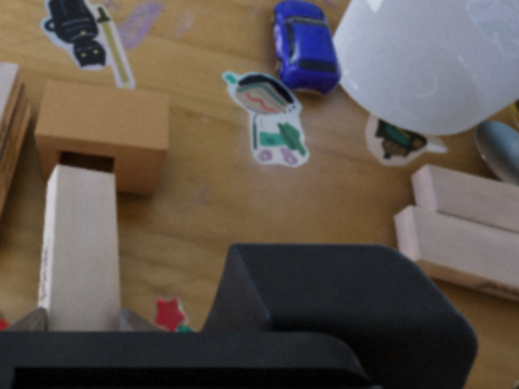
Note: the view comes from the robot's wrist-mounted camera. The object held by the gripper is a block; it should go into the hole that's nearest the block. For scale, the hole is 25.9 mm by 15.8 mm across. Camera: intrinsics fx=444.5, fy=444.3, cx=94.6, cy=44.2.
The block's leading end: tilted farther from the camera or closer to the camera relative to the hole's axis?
Farther
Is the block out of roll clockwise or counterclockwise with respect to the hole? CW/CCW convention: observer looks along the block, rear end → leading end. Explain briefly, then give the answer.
Across its leading end, its midline runs from (52, 172) to (109, 182)
Matched to the hole, that would run from (51, 177) to (111, 177)
So it's rolled about 18° clockwise
Answer: Clockwise
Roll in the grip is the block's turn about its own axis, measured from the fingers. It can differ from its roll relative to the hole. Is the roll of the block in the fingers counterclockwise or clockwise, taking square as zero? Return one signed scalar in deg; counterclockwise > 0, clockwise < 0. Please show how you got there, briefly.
Across its leading end, its midline runs from (52, 172) to (109, 182)
Square in the fingers, that would run from (51, 177) to (111, 177)
So it's rolled about 18° clockwise
Answer: -18
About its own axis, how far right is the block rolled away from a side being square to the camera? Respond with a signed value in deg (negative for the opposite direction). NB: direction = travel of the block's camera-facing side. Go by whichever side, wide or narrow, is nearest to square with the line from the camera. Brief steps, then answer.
Across its leading end, its midline runs from (52, 172) to (109, 182)
Square to the camera, that would run from (51, 177) to (111, 177)
So it's rolled about 17° right
Answer: 17
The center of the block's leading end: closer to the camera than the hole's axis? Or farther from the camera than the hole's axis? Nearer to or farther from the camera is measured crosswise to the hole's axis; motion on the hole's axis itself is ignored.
Closer
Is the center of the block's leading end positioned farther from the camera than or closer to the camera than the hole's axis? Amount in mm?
Closer, 14.1 mm
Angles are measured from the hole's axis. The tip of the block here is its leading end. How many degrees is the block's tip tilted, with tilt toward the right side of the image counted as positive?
-7°
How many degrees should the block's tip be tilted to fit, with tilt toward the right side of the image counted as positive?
7°
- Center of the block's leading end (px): (81, 177)
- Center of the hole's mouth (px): (85, 161)
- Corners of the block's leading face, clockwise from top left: (56, 163), (115, 173), (103, 190), (47, 181)
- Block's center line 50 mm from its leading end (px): (78, 315)
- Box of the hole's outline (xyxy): [56, 149, 114, 173]
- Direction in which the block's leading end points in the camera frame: [-0.01, -0.69, 0.72]
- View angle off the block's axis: 60 deg
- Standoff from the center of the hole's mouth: 13.9 mm
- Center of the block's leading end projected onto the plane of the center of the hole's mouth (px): (85, 146)
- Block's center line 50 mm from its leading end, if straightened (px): (59, 317)
